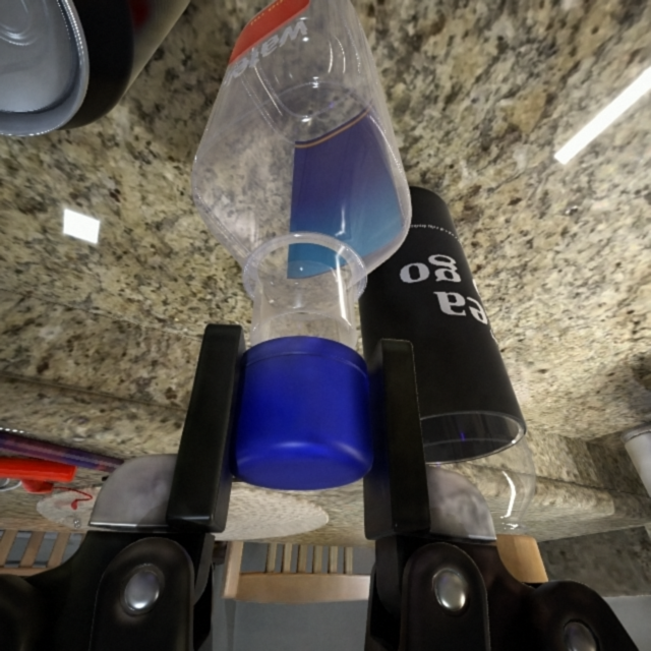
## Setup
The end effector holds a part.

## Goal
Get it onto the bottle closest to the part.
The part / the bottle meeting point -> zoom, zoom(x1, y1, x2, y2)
zoom(180, 230, 440, 490)
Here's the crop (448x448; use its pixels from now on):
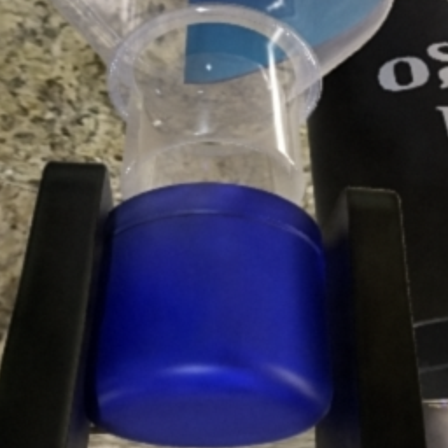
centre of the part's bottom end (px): [210, 245]
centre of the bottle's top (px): [212, 191]
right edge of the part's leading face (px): [321, 247]
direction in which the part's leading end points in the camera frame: [-0.01, -0.80, 0.60]
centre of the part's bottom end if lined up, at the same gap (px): [212, 228]
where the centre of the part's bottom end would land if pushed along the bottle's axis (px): [211, 209]
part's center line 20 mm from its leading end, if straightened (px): [207, 392]

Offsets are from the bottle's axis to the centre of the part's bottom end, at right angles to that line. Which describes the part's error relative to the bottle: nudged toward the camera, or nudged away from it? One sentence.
It's nudged away from the camera.

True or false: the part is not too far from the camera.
False

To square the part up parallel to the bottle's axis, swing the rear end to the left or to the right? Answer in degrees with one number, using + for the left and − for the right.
0

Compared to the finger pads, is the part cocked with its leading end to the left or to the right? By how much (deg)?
left, 1 deg
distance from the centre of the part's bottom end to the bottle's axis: 4.5 mm
